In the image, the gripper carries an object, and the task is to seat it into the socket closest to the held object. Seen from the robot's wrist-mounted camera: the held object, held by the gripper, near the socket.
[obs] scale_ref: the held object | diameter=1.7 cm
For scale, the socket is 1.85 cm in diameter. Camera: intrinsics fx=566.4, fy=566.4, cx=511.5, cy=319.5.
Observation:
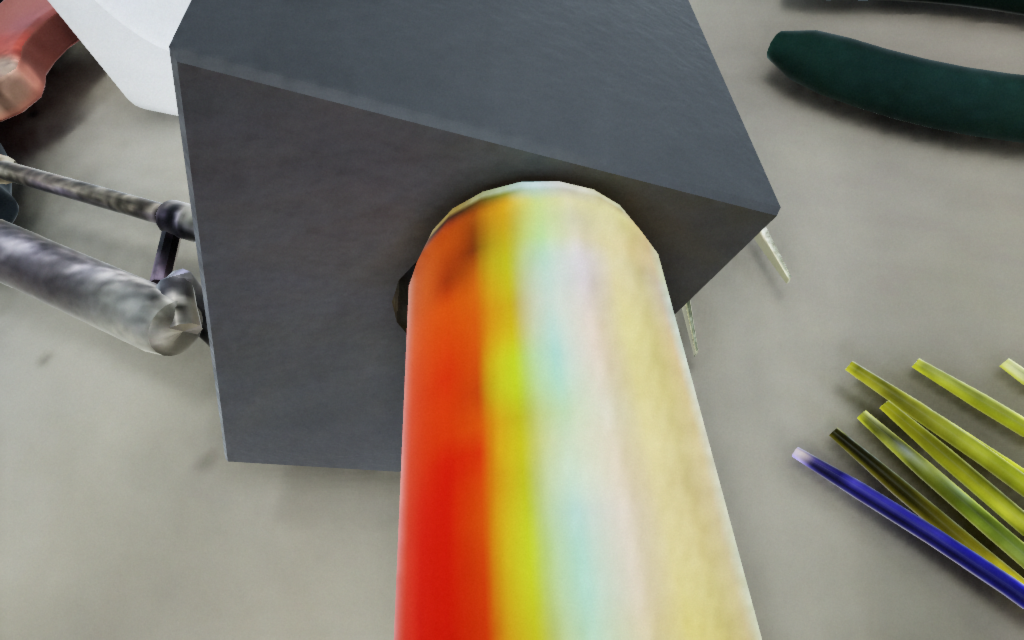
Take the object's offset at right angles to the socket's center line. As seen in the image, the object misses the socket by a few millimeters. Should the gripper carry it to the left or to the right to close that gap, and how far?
To the left, 2 mm
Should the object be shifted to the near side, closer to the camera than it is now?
No
